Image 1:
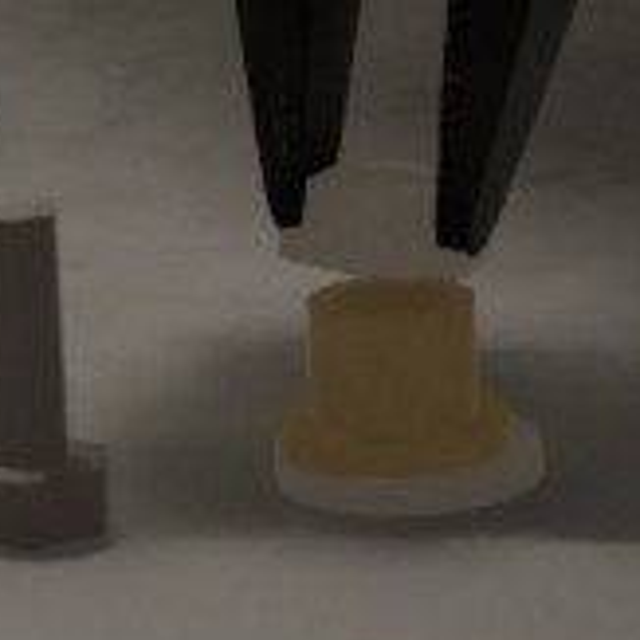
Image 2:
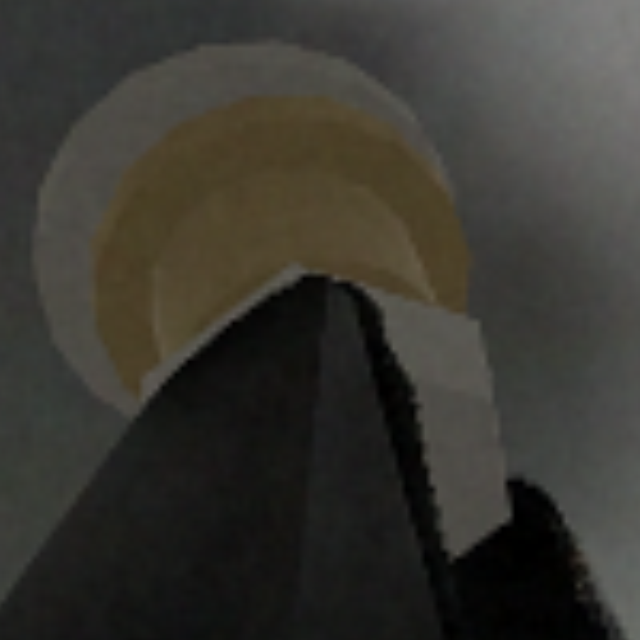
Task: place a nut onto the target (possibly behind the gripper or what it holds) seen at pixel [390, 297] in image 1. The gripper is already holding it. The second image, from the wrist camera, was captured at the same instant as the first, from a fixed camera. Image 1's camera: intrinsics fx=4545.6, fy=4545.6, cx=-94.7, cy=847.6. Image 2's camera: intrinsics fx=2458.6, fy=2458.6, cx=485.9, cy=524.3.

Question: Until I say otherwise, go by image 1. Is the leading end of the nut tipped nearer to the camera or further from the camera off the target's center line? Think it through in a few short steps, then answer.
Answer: Leading end at (384, 260)
10 mm back along its center line: (398, 90)
If it were straight, that would be at (379, 93)
The difference has a component of 3.7 px further from the camera
At about 3.82 px/mm, that's 3.7 / 3.82 = 1.0 mm
Its rear end leans asin(1.0 / 10) = 6° that way, so its leading end points nearer to the camera
Answer: Nearer

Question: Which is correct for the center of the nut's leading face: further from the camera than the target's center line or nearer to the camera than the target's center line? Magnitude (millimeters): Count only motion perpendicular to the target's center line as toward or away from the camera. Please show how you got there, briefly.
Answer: Image 1: leading end at (384, 260), target at (390, 297)
Image 2: leading end at (329, 430), target at (317, 387)
Let g be the gap along the axis, d the offset away from image 1's camera, and s the offset to the right in image 1
s ≈ -0.3 mm
In image 1 it looks 2.2 mm out along the axis: 0.96 g + 0.26 d = 2.2
In image 2 it looks -0.1 mm across the axis (right is positive): -0.77 d - 0.64 s = -0.1
Solving: g = 2.2 mm, d = 0.4 mm
Answer: Further, 0.4 mm
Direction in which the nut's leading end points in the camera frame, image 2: [-0.08, -0.57, 0.82]
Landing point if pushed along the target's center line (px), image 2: (318, 397)
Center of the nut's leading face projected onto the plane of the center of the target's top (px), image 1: (385, 296)

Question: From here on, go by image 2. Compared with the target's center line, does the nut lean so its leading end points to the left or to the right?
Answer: Right

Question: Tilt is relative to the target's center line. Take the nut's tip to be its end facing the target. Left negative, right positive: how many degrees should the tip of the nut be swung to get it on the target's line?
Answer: -8°
